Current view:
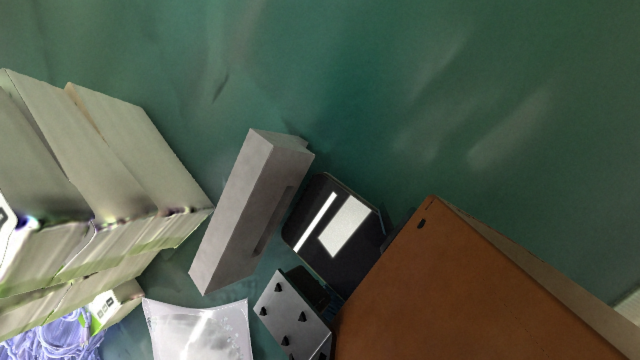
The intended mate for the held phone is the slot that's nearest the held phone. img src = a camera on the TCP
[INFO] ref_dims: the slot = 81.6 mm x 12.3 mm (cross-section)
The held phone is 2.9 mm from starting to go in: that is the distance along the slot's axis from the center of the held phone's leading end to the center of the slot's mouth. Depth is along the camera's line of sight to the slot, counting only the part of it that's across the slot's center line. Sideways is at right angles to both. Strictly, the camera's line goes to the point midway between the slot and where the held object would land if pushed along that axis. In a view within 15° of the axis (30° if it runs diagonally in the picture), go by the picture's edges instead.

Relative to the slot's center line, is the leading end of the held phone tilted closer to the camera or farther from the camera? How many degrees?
Closer, 4°
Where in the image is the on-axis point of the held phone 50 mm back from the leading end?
[338, 237]
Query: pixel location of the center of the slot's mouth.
[272, 223]
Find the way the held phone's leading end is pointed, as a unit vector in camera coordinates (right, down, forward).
[-0.73, -0.56, 0.40]
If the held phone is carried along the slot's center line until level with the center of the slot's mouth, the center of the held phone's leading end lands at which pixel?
[296, 200]
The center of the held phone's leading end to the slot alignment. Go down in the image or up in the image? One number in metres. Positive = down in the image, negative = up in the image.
0.0303
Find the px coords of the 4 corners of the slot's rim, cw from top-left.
[287, 185], [296, 185], [259, 255], [249, 258]
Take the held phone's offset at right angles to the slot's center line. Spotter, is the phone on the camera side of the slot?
No
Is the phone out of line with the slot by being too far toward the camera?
No
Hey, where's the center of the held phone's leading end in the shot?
[298, 202]
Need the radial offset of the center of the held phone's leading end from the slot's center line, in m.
0.0306 m
